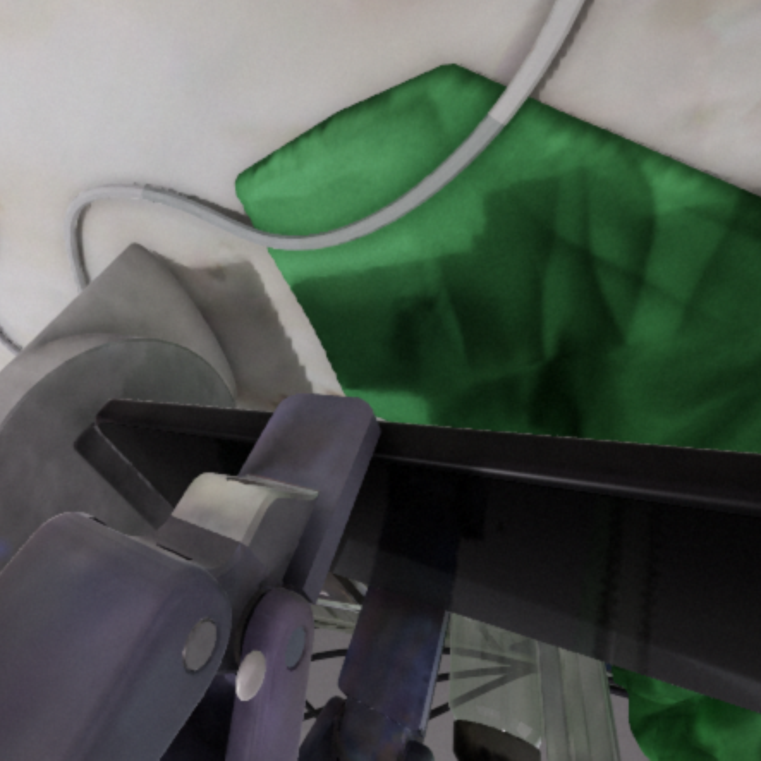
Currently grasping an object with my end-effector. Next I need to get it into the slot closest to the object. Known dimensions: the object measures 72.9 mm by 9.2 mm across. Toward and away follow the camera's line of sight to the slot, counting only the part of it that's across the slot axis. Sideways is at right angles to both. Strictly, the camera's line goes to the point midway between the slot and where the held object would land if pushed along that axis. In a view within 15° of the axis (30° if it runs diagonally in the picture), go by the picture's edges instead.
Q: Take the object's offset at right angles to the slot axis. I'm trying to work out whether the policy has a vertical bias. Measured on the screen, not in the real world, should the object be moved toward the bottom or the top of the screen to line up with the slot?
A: Bottom

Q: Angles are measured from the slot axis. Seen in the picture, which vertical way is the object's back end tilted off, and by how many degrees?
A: Up, 8.1°

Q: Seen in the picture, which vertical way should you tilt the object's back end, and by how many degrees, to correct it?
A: Down, 8.1°

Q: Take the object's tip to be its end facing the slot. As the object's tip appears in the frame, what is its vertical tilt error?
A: Tip tilted down

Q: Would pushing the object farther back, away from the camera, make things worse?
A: No
